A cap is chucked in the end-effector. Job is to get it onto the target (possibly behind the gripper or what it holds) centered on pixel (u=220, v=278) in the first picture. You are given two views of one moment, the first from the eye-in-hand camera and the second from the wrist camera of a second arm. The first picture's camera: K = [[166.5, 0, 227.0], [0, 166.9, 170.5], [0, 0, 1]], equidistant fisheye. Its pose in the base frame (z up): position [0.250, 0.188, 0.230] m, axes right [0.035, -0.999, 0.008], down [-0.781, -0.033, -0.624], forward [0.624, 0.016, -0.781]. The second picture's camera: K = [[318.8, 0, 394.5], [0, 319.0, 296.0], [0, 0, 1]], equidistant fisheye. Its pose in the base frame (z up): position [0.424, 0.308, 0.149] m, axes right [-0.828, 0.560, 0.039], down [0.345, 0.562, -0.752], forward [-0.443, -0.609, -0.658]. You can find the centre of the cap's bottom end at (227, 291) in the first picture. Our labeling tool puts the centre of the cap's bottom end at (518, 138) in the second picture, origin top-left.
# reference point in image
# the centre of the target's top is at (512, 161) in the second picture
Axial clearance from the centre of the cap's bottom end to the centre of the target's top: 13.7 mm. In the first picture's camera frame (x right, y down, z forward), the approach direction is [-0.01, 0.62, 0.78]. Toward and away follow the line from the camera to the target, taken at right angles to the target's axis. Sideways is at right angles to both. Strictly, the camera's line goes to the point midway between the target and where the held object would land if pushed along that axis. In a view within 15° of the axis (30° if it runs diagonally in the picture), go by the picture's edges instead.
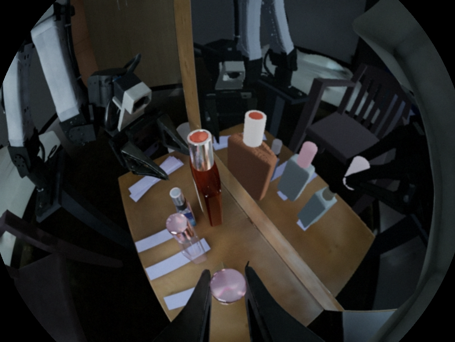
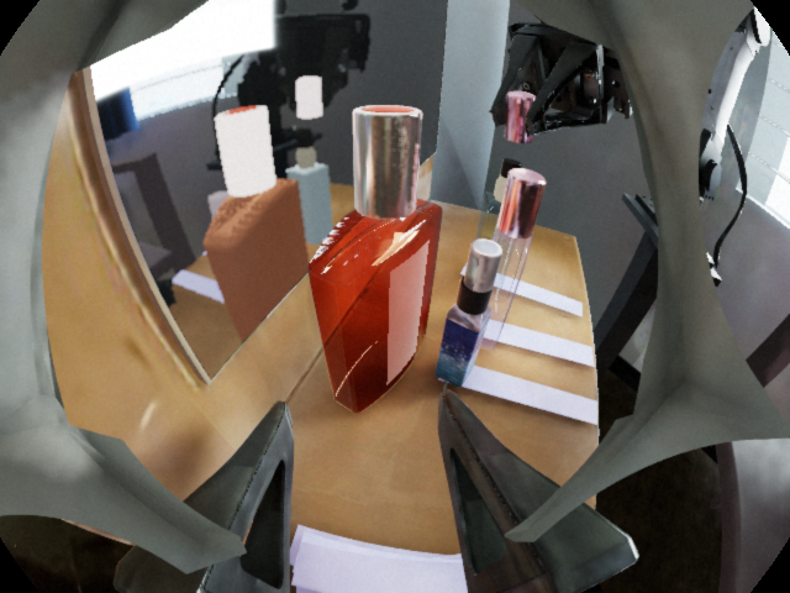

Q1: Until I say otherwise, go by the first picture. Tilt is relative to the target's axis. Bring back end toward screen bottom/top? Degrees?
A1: Toward screen bottom, 9.0°

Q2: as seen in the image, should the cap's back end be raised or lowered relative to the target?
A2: it should be lowered.

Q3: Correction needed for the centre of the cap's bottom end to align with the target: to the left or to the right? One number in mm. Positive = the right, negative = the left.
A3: -4.8

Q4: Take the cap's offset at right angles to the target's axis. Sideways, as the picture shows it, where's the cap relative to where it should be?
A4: Too far right

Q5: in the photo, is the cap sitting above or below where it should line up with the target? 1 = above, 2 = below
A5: 2

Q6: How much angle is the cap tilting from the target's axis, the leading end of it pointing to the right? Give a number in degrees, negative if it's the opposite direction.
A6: -0.6
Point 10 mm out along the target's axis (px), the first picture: (220, 277)
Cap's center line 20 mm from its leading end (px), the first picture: (227, 287)
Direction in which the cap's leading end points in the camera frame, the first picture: [-0.02, 0.74, 0.67]
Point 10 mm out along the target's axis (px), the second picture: (515, 146)
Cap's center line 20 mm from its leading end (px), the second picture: (520, 110)
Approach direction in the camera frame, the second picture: [-0.04, 0.75, 0.66]
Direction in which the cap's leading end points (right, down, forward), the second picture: [0.09, 0.69, 0.72]
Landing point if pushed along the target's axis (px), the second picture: (514, 158)
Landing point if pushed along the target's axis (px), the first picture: (227, 290)
